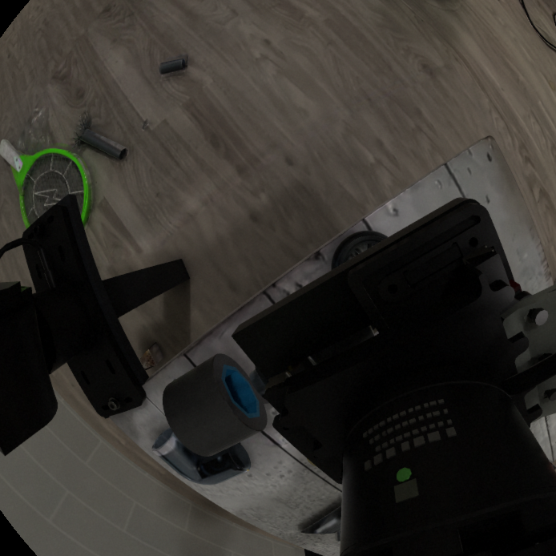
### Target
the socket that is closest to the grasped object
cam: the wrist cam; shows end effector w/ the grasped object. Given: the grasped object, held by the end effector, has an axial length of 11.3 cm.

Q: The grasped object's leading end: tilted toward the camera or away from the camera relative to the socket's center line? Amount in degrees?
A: toward, 2 degrees

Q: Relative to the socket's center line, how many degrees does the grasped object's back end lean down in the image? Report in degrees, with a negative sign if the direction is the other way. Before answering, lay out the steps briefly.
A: Leading end at (260, 386)
10 mm back along its center line: (272, 377)
If it were straight, that would be at (273, 379)
The difference has a component of 1.3 px up in the image
At about 1.64 px/mm, that's 1.3 / 1.64 = 0.8 mm
Its back end leans asin(0.8 / 10) = 5° that way, so its leading end points down in the image
So: -5

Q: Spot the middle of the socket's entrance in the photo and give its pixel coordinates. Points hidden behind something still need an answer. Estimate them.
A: (241, 391)

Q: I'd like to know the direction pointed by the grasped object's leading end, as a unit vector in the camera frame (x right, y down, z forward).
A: [-0.79, 0.58, -0.17]

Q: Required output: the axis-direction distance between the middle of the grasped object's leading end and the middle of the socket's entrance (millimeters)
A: 12.3 mm

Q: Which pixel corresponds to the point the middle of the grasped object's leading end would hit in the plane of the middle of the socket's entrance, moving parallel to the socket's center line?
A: (244, 395)
